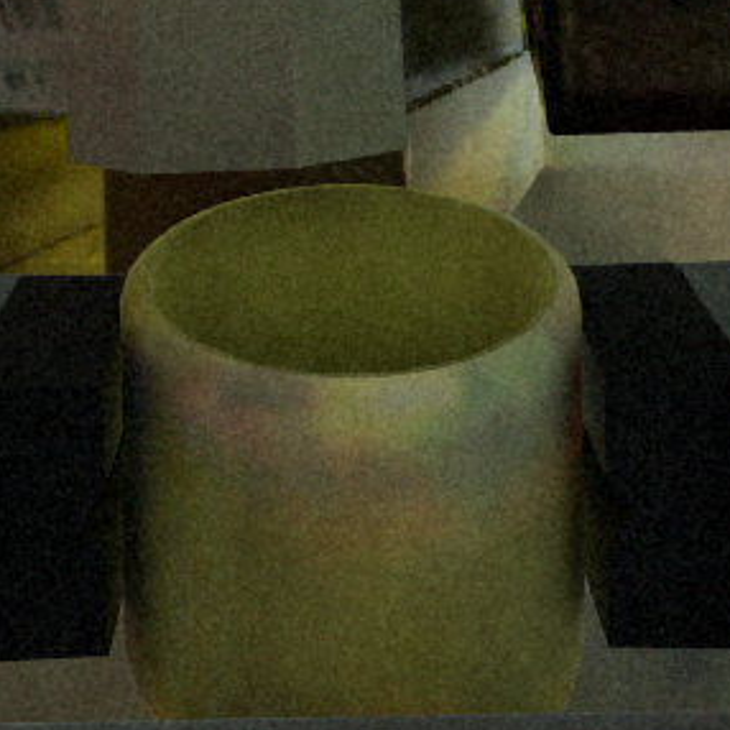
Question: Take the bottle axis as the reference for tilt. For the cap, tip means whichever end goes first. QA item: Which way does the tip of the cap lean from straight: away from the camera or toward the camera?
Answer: The tip leans 11° toward the camera.
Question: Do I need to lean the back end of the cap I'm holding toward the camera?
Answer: Yes.
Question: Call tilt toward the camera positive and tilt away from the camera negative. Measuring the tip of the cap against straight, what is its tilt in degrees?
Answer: +11°
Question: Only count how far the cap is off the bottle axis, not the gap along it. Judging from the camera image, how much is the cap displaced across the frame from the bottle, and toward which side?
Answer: 8 mm toward the right
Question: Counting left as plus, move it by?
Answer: 8 mm
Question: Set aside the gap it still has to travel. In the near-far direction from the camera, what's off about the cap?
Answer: It's too near the camera.
